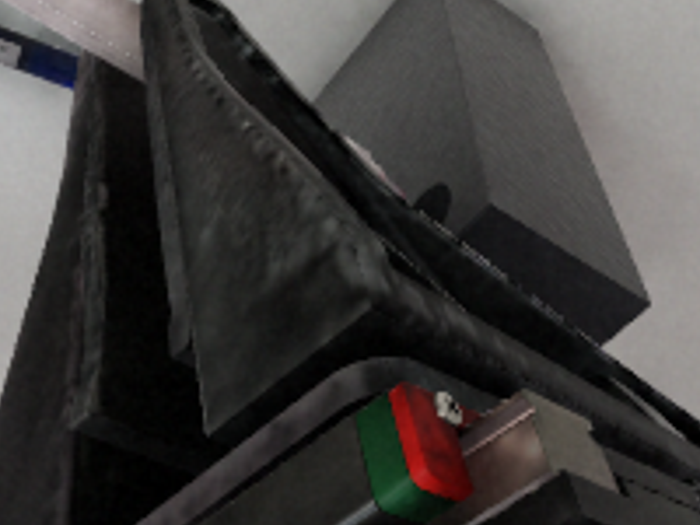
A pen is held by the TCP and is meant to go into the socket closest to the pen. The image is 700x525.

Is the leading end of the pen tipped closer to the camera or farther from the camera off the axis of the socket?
farther
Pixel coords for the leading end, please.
(400, 203)
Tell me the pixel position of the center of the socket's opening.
(423, 220)
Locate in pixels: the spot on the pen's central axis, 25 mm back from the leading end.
(300, 141)
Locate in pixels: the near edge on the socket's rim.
(439, 230)
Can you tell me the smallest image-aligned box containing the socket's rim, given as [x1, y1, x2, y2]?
[397, 183, 450, 258]
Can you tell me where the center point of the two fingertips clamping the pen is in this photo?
(198, 62)
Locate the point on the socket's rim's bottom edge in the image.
(401, 256)
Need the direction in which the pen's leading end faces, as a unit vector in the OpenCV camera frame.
[0.69, 0.44, 0.57]
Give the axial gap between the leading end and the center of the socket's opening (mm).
6
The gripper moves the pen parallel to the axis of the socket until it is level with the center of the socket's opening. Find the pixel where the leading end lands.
(425, 218)
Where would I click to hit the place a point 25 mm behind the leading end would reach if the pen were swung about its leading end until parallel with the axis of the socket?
(285, 134)
